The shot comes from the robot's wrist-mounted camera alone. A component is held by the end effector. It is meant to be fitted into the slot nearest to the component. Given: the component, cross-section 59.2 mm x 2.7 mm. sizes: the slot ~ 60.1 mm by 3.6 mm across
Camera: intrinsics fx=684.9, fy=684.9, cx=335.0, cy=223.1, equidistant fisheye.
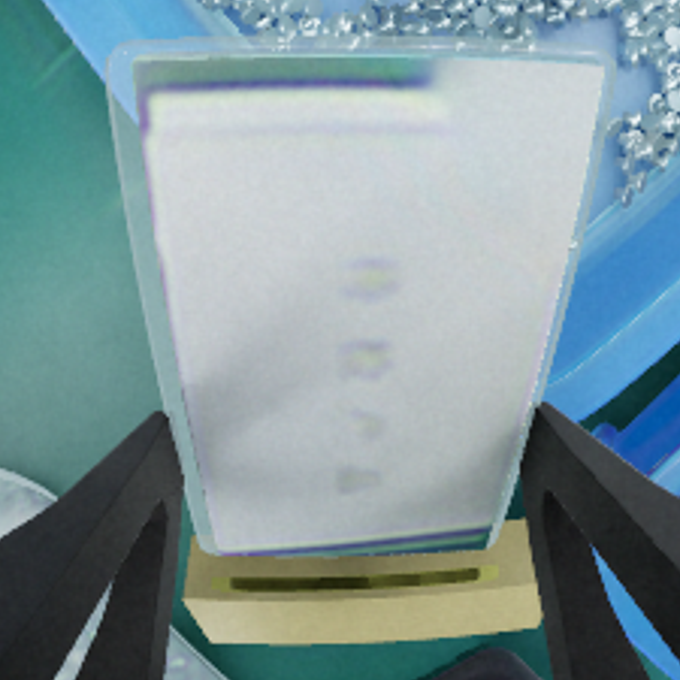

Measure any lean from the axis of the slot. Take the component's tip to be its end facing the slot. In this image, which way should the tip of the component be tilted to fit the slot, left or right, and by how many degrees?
Right, 5 degrees
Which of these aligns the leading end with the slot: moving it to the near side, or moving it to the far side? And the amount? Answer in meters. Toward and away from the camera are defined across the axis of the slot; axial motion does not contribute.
0.007 m to the far side
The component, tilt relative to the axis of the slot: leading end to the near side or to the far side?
Near side
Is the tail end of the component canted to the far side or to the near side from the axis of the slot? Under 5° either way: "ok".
ok
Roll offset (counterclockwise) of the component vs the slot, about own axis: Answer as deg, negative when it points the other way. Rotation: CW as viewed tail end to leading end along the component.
1
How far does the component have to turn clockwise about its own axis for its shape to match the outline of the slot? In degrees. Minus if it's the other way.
1
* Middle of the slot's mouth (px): (354, 583)
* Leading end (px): (348, 553)
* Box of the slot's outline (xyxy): [229, 567, 480, 590]
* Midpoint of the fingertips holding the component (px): (352, 437)
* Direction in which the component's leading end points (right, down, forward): [-0.01, 0.85, 0.53]
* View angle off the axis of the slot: 26°
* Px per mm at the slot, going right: 4.2
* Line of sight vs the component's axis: 31°
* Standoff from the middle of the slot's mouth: 0.029 m
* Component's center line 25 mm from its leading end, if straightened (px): (338, 487)
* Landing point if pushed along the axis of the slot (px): (356, 607)
